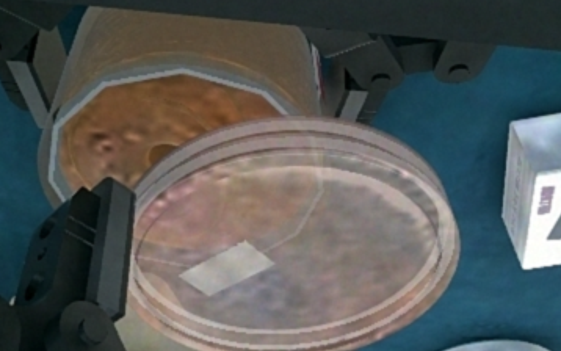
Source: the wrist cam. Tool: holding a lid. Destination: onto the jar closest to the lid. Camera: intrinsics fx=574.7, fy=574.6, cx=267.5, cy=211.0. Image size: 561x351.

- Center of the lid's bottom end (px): [285, 244]
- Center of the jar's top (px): [188, 185]
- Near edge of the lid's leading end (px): [302, 114]
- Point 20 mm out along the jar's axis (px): [182, 238]
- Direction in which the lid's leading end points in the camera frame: [-0.05, -0.73, 0.68]
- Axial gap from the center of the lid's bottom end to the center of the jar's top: 20.7 mm
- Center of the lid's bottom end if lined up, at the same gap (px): [182, 240]
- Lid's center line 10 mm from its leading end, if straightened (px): [286, 274]
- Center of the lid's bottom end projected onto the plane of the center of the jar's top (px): [282, 189]
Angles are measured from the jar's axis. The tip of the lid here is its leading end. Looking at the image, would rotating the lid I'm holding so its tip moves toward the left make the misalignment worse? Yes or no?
Yes
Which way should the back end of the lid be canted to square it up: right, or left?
It should be canted left.
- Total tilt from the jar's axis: 2°
